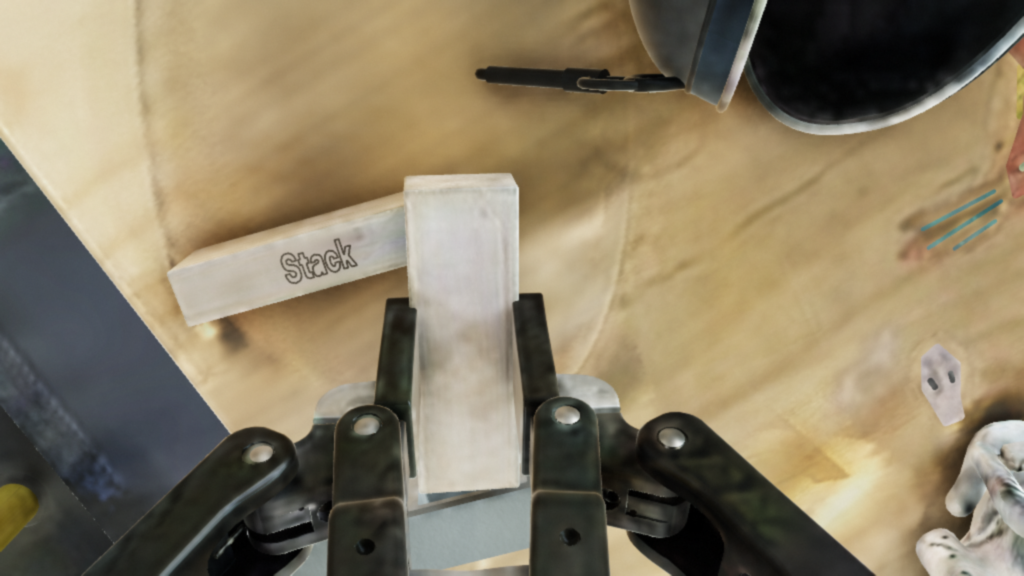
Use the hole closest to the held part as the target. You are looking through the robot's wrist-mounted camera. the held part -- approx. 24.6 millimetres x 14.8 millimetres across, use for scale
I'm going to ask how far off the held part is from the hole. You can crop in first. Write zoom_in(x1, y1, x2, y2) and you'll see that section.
zoom_in(160, 36, 700, 576)
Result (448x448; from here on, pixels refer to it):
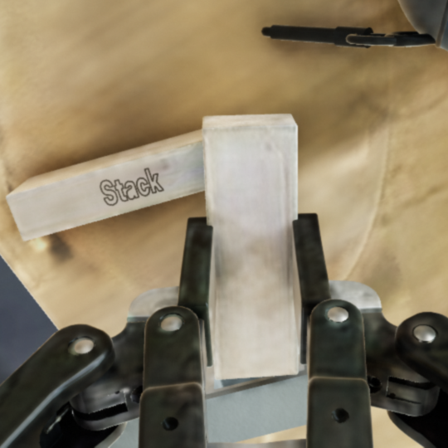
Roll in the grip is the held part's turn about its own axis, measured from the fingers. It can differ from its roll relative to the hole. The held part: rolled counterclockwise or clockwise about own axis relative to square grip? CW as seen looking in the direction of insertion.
counterclockwise
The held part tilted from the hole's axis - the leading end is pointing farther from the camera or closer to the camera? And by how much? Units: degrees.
5° farther
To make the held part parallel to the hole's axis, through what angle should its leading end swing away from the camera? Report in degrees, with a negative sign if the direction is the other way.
-5
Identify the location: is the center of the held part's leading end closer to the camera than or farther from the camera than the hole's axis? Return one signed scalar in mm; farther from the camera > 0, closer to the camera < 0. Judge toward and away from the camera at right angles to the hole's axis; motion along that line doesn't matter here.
-8.6
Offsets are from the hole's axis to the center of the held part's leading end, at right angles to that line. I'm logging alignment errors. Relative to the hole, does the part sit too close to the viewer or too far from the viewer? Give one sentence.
It sits too close to the viewer.
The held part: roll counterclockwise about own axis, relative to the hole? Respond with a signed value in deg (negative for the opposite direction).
2
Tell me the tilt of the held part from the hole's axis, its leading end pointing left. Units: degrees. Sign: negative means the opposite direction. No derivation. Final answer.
12
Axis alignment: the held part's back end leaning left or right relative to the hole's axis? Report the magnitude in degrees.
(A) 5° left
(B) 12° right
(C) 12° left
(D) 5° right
B
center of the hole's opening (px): [254, 366]
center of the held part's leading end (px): [255, 364]
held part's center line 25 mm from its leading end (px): [253, 290]
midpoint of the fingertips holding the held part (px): [253, 242]
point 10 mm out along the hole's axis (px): [246, 338]
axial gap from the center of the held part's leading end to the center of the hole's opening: 5.2 mm
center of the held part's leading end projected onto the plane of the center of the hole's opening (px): [259, 379]
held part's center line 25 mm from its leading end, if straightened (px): [234, 290]
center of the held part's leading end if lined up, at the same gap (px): [250, 352]
